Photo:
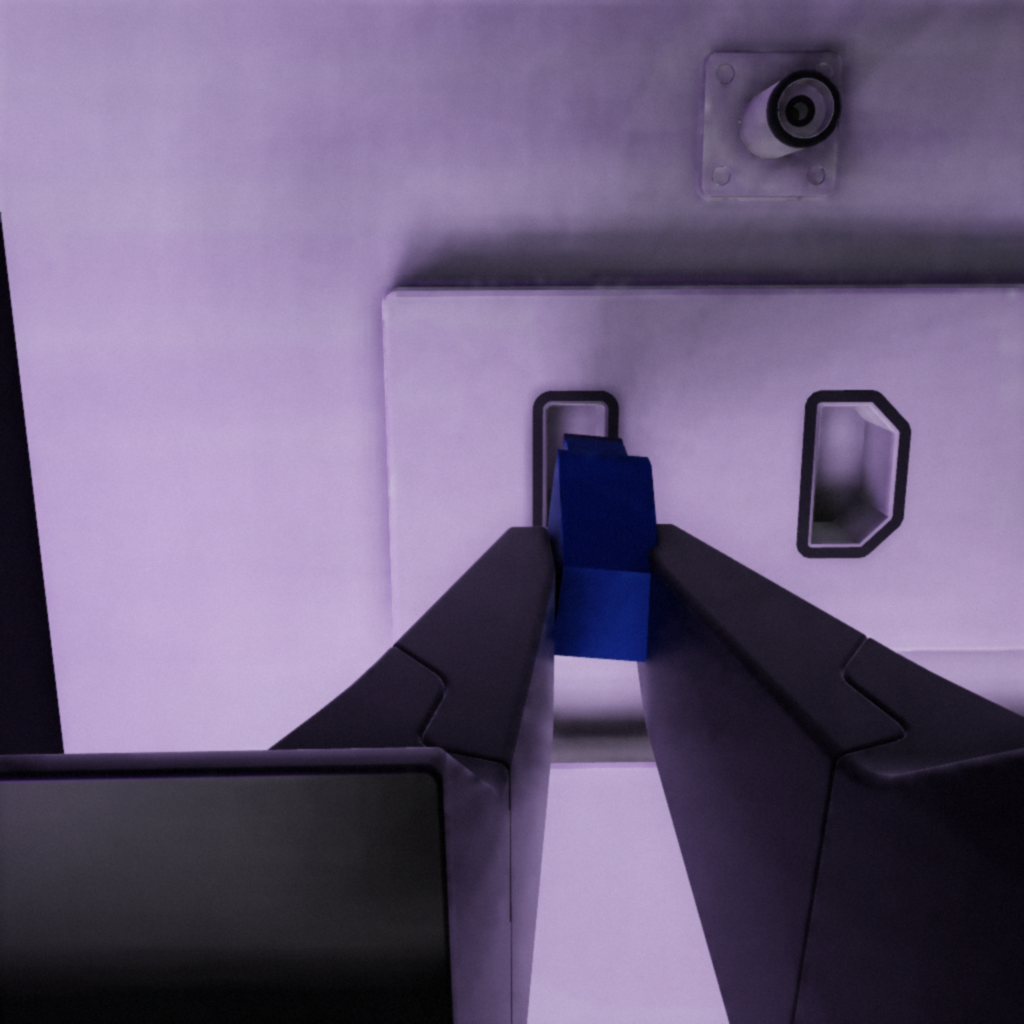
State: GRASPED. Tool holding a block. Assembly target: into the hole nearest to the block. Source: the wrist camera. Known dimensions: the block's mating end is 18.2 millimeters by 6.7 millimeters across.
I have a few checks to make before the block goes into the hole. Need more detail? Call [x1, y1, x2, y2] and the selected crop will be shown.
[440, 330, 770, 660]
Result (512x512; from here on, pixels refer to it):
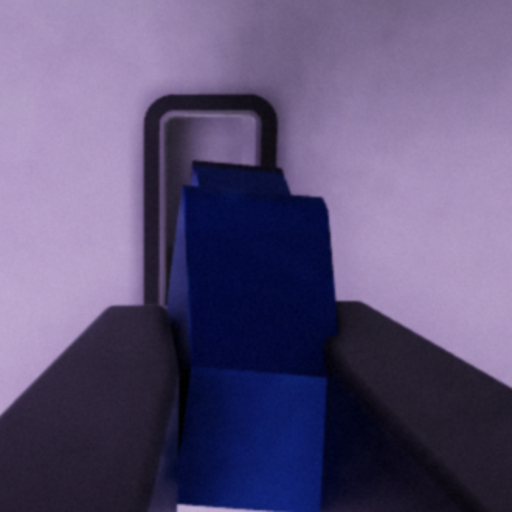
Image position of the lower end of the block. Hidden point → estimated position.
(221, 277)
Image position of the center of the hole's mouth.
(209, 230)
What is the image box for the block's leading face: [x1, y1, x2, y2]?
[163, 160, 282, 387]
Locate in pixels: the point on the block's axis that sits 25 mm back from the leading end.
(255, 438)
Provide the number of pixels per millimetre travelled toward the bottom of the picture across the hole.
11.5
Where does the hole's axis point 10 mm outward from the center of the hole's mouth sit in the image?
(219, 256)
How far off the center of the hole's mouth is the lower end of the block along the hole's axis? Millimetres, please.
Hard to tell when looking along the axis: about 4 to 18 mm. A look from the side would help.
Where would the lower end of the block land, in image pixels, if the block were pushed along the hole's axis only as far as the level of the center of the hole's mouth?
(206, 235)
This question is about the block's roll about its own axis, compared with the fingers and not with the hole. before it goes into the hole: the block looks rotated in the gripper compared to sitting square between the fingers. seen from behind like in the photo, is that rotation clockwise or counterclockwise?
clockwise
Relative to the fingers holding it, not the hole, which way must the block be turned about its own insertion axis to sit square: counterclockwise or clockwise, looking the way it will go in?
Counterclockwise
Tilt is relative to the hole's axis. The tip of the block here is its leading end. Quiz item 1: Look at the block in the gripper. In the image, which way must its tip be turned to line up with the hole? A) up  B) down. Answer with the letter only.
B
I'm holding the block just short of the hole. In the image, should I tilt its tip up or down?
Down
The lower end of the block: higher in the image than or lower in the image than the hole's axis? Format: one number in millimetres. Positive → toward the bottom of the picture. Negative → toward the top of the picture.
+0.4
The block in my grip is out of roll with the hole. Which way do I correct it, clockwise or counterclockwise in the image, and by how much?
Counterclockwise, by 6°.
